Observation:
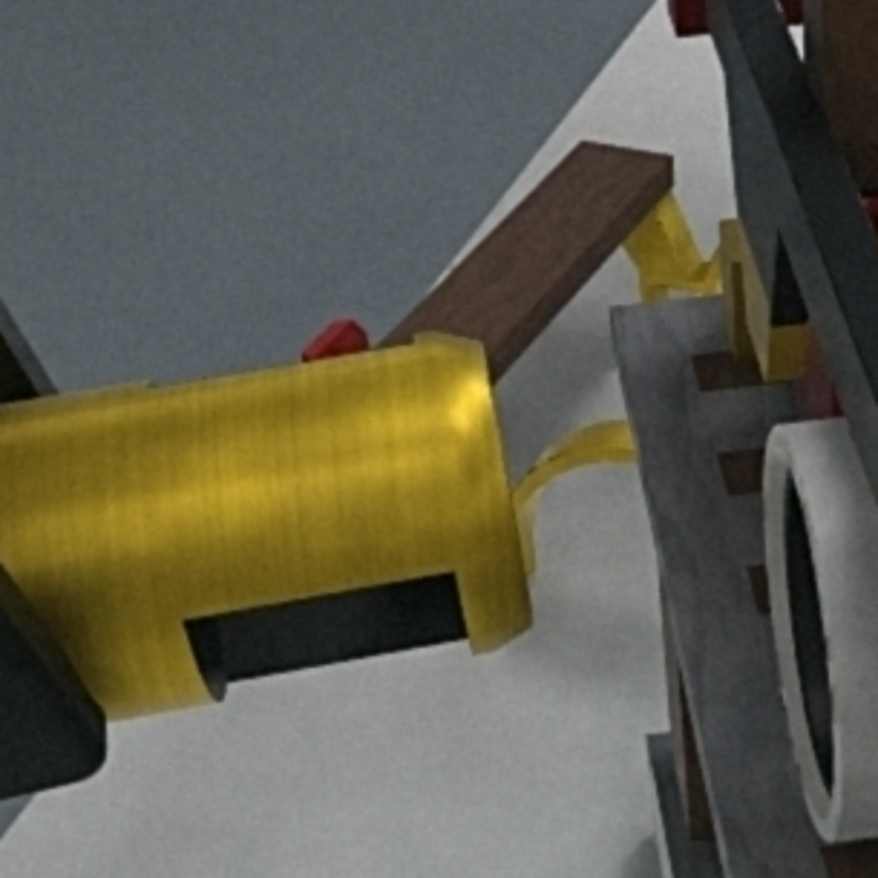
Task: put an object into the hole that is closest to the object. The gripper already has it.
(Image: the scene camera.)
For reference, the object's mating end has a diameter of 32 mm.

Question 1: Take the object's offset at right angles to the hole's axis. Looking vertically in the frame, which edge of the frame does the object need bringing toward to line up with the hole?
The bottom edge

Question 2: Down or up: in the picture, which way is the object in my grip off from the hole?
up

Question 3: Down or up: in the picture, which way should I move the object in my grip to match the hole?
down

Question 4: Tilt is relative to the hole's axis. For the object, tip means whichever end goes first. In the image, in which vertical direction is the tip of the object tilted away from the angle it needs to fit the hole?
Up

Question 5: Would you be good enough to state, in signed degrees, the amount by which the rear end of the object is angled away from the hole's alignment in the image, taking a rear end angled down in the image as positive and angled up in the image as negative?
+2°

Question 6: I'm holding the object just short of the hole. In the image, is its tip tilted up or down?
Up
